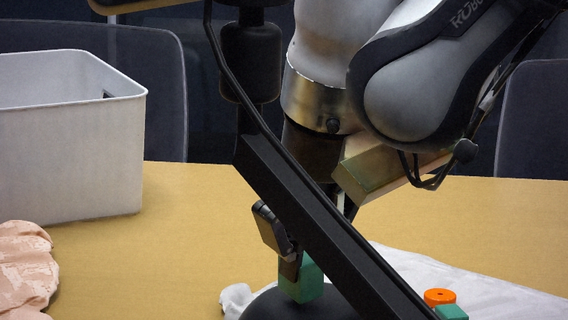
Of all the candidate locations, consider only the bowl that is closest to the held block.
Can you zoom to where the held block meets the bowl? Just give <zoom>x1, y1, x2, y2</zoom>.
<zoom>180, 130, 370, 320</zoom>
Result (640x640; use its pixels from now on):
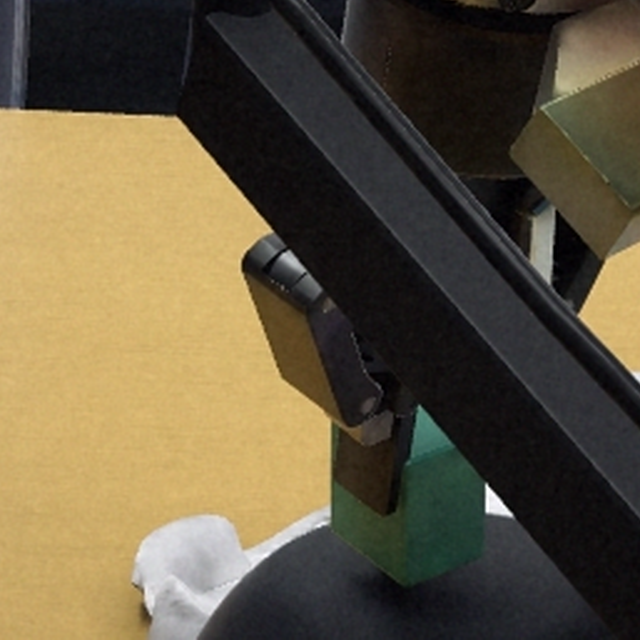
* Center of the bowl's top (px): x=447, y=568
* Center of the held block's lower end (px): x=406, y=545
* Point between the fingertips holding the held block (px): x=409, y=475
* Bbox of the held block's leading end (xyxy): [328, 500, 486, 591]
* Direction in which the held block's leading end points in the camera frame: [-0.01, 0.89, 0.46]
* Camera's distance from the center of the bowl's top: 127.0 cm
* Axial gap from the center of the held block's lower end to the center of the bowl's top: 12.7 mm
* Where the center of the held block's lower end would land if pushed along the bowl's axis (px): x=405, y=586
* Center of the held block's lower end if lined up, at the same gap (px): x=448, y=527

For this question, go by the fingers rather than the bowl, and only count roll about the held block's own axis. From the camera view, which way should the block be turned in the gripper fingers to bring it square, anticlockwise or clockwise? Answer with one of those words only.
anticlockwise

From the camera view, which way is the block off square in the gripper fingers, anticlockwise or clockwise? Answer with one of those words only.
clockwise

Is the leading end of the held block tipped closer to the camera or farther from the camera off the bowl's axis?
Farther

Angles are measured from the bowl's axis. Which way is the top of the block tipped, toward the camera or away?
toward

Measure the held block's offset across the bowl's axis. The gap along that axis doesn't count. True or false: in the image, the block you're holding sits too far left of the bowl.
True

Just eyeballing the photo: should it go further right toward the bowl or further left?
It should go further right.

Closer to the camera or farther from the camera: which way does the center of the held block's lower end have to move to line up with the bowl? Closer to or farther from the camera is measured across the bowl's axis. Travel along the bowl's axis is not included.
Farther
